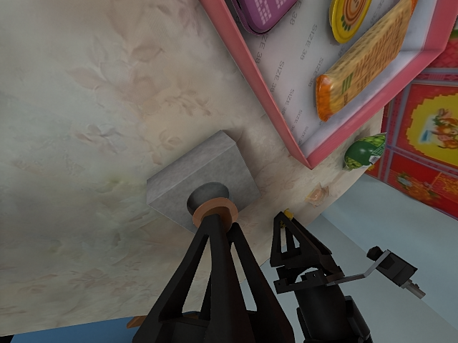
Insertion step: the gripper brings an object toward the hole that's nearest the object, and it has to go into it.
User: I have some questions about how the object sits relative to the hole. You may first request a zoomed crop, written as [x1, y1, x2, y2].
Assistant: [160, 150, 260, 250]
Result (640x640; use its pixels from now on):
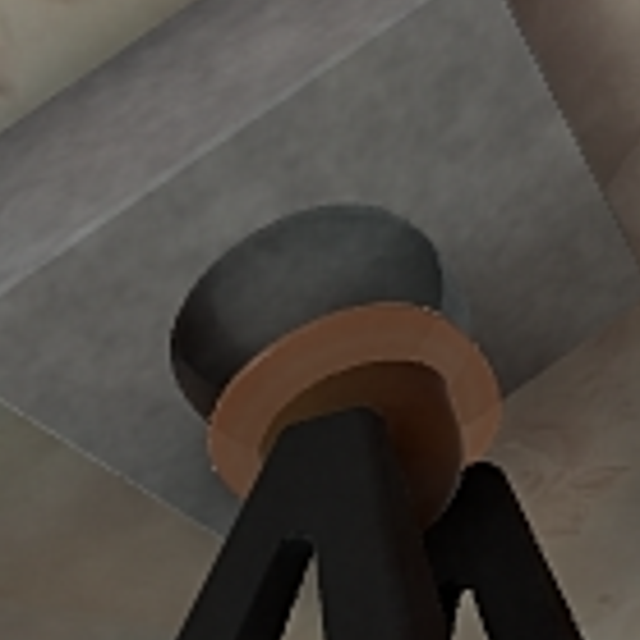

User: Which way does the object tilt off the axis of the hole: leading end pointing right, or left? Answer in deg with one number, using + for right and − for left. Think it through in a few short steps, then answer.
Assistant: Leading end at (370, 420)
10 mm back along its center line: (393, 480)
If it were straight, that would be at (396, 476)
The difference has a component of 4.4 px left
At about 7.7 px/mm, that's 4.4 / 7.7 = 0.6 mm
Its back end leans asin(0.6 / 10) = 3° that way, so its leading end points right
=> +3

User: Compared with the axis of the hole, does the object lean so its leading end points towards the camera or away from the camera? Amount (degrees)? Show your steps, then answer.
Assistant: Leading end at (370, 420)
10 mm back along its center line: (393, 480)
If it were straight, that would be at (396, 476)
The difference has a component of 1.7 px away from the camera
At about 4.27 px/mm, that's 1.7 / 4.27 = 0.4 mm
Its back end leans asin(0.4 / 10) = 2° that way, so its leading end points towards the camera
=> 2° towards

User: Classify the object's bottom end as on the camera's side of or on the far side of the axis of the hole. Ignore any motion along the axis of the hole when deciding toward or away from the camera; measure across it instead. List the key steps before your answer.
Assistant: Leading end at (370, 420), hole at (339, 341)
Gap along the axis ≈ 7.6 mm
Pushed straight in, it lands at (351, 381)
Its miss has a component of 41.6 px away from the camera
Scale that way ≈ 4.53 px/mm
Offset = 41.6 / 4.53 = 9.2 mm
=> Far side

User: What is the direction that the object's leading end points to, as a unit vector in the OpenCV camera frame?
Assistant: [-0.37, -0.57, 0.73]

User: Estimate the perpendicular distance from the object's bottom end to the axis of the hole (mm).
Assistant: 9.2
